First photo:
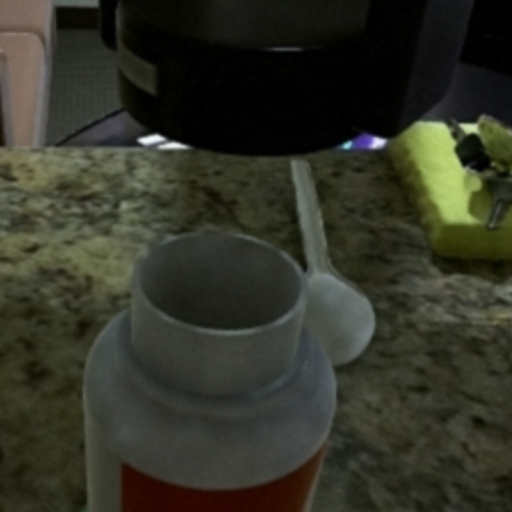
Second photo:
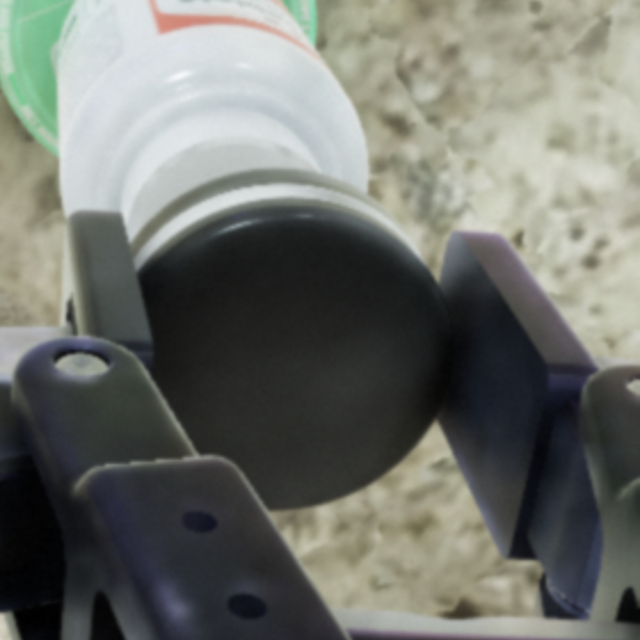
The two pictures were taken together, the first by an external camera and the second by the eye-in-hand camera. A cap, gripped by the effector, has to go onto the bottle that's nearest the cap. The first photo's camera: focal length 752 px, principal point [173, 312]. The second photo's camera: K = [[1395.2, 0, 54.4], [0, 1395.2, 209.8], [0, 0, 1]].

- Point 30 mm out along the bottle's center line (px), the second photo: [262, 328]
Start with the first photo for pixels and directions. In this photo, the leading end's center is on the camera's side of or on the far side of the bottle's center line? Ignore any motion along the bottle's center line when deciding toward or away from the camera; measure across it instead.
Far side
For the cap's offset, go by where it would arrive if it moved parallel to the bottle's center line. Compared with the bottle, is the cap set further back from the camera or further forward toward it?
Further back
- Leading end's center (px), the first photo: [246, 97]
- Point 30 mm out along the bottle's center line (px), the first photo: [236, 121]
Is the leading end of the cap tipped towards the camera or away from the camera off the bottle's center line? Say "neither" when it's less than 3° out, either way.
neither
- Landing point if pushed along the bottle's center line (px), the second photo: [232, 218]
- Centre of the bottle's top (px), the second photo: [232, 238]
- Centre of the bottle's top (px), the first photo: [219, 278]
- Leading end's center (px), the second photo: [265, 315]
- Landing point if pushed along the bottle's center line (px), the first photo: [227, 269]
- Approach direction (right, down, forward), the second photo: [-0.01, -0.36, 0.93]
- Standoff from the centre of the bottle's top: 32.9 mm
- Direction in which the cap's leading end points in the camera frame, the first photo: [-0.03, 0.77, 0.64]
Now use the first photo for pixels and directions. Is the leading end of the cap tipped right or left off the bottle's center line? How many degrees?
Right, 1°
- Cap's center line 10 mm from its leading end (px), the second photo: [277, 354]
